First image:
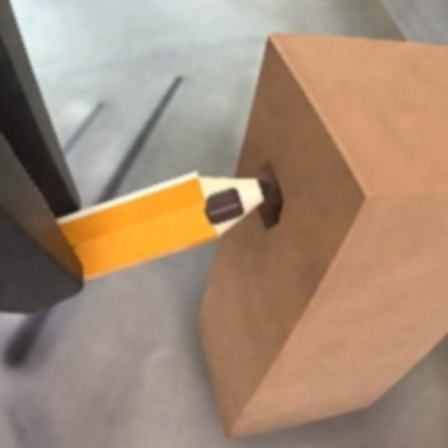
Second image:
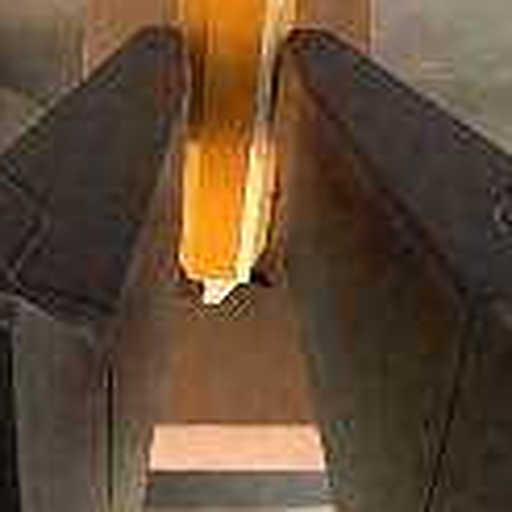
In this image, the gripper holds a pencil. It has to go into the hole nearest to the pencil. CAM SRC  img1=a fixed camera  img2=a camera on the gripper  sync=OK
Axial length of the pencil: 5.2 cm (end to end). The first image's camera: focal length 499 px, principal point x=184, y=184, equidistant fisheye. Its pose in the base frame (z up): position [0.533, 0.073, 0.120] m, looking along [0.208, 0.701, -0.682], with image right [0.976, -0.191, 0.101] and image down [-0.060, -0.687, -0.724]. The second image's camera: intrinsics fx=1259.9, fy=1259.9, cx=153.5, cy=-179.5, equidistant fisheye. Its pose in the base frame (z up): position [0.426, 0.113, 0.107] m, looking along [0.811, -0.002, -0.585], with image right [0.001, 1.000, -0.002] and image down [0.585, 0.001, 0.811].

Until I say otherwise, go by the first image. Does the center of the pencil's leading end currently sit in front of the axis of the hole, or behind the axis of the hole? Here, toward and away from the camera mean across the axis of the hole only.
In front
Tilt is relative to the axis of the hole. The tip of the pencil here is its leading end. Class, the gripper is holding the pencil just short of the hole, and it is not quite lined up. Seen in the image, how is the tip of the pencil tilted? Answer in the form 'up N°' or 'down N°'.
up 15°
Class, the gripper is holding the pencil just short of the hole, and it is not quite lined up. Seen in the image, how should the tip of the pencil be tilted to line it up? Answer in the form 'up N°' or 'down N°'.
down 15°
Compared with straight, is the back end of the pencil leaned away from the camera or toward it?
Away from the camera
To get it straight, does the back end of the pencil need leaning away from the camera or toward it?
Toward the camera
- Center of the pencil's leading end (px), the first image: x=276, y=184
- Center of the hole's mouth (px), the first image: x=268, y=195
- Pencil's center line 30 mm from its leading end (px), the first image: x=79, y=249
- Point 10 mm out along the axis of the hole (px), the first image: x=207, y=200
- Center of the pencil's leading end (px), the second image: x=210, y=305
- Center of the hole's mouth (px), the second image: x=254, y=243
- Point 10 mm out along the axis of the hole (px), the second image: x=261, y=216
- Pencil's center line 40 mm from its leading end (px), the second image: x=235, y=25
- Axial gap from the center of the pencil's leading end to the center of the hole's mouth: 0.2 cm
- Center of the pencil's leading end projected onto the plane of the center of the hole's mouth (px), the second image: x=209, y=309
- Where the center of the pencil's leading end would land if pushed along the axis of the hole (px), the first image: x=290, y=183
